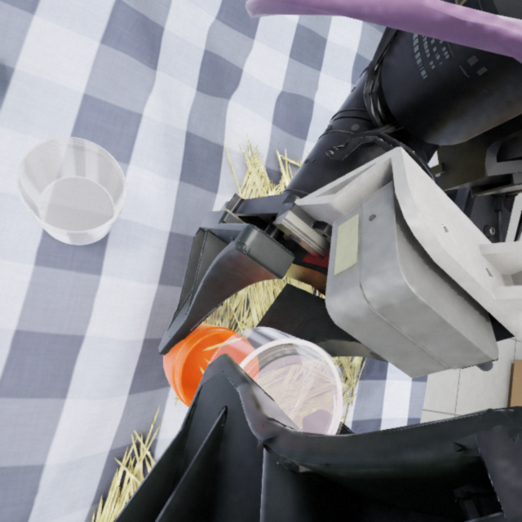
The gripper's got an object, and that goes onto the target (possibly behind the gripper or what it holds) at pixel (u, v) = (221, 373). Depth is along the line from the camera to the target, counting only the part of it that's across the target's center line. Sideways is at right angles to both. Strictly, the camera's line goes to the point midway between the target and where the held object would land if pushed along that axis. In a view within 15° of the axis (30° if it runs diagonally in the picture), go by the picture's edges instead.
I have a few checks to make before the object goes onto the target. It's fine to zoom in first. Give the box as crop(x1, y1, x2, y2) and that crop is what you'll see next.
crop(140, 270, 360, 490)
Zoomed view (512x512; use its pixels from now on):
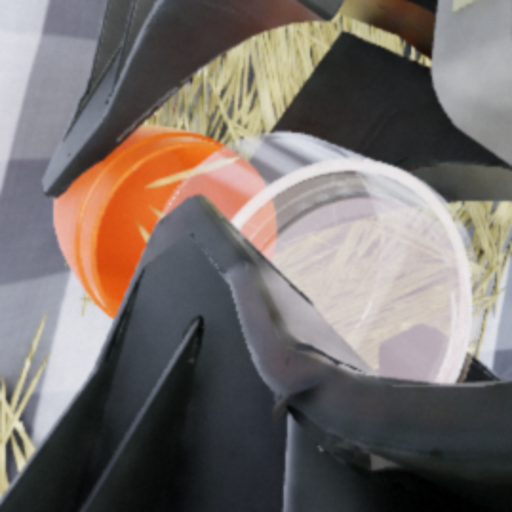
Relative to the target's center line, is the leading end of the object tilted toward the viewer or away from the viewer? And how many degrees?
0°
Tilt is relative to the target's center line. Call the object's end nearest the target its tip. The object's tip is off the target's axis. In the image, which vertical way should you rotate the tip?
Down
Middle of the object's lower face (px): (271, 260)
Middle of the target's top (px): (189, 241)
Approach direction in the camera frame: [-0.44, 0.06, 0.90]
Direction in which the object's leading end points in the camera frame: [-0.39, 0.00, 0.92]
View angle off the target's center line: 24°
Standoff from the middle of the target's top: 38.1 mm
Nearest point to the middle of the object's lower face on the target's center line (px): (259, 287)
